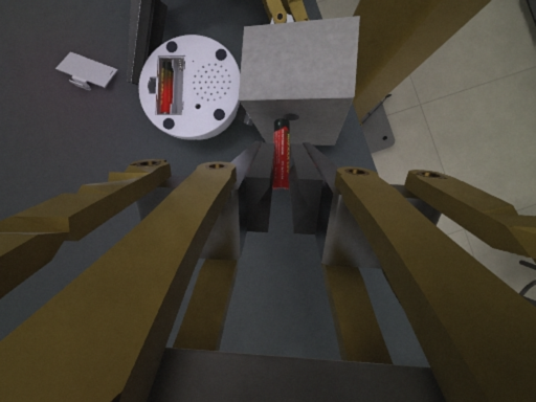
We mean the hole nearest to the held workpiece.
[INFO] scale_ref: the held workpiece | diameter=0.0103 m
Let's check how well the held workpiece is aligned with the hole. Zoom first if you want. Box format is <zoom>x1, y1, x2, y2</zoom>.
<zoom>210, 70, 330, 190</zoom>
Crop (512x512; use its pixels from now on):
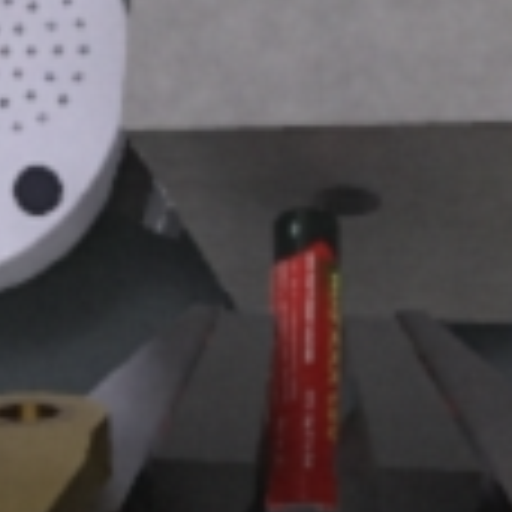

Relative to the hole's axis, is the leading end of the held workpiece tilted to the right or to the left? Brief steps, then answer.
Leading end at [306, 216]
30 mm back along its center line: [303, 412]
If it were straight, that would be at [291, 416]
The difference has a component of 12.2 px to the right
At about 6.81 px/mm, that's 12.2 / 6.81 = 1.8 mm
Its back end leans asin(1.8 / 30) = 3° that way, so its leading end points to the left
Final answer: left

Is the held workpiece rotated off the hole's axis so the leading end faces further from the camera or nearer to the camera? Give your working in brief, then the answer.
If it were straight, the held workpiece would be seen about 67° from end-on
It's seen about 63° from end-on
Its back end leans 67 - 63 = 4° nearer to the camera, so its leading end points further from the camera
Final answer: further

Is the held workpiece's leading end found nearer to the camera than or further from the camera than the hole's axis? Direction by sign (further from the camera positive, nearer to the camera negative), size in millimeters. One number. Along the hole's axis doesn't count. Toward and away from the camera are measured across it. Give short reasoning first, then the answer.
Leading end at [306, 216], hole at [345, 201]
Gap along the axis ≈ 5.8 mm
Pushed straight in, it lands at [308, 178]
Its miss has a component of 22.1 px nearer to the camera
Scale that way ≈ 2.87 px/mm
Offset = 22.1 / 2.87 = 7.7 mm
Final answer: -7.7
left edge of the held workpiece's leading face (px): [271, 216]
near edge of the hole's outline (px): [347, 186]
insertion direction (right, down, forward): [0.07, -1.00, 0.03]
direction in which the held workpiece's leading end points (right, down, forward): [0.02, -0.99, 0.11]
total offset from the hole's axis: 9.7 mm
